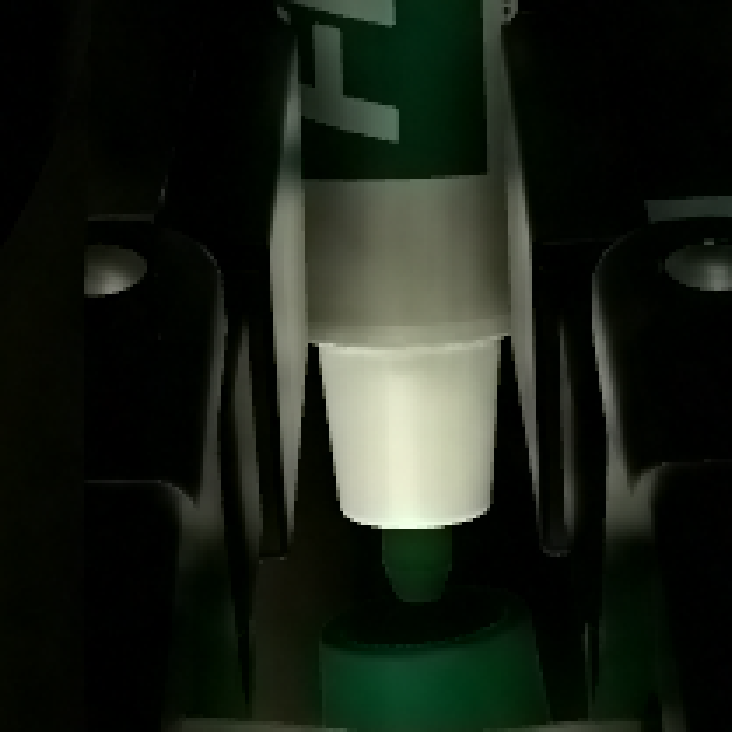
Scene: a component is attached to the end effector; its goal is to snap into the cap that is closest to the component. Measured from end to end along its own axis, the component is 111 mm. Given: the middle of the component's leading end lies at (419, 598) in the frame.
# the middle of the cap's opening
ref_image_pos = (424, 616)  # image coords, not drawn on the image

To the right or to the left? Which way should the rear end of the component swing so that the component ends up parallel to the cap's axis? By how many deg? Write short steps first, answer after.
Leading end at (419, 598)
30 mm back along its center line: (403, 206)
If it were straight, that would be at (370, 208)
The difference has a component of 32.8 px to the right
At about 13.74 px/mm, that's 32.8 / 13.74 = 2.4 mm
Its rear end leans asin(2.4 / 30) = 5° that way, so its leading end points to the left
Answer: Left, 5°

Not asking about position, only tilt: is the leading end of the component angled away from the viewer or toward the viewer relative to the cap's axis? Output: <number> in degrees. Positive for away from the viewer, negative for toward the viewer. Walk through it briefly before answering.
If it were straight, the component would be seen about 73° from end-on
It's seen about 72° from end-on
Its rear end leans 73 - 72 = 1° toward the viewer, so its leading end points away from the viewer
Answer: +1
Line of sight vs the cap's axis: 72°
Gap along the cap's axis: 2.1 mm
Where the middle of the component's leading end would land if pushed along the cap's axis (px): (422, 624)
